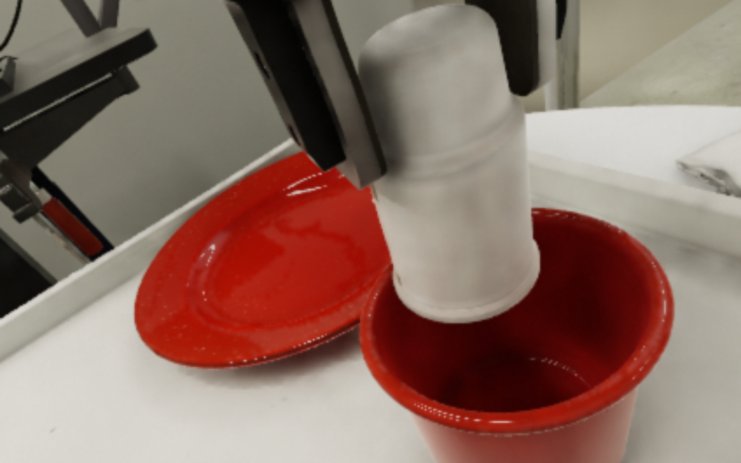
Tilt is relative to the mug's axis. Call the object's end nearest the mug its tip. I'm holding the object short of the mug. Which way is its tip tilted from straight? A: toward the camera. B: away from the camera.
B
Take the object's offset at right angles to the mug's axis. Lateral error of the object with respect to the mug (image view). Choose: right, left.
Left
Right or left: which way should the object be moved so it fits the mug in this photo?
right
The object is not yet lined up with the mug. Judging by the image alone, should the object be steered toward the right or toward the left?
Toward the right
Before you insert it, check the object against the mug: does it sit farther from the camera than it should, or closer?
Farther
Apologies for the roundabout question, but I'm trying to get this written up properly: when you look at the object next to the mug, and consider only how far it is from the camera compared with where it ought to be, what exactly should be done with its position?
Move it closer to the camera
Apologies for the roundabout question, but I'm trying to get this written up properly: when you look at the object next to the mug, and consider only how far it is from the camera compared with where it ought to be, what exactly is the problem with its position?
It's too far from the camera
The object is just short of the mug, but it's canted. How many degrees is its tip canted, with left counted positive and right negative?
+2°
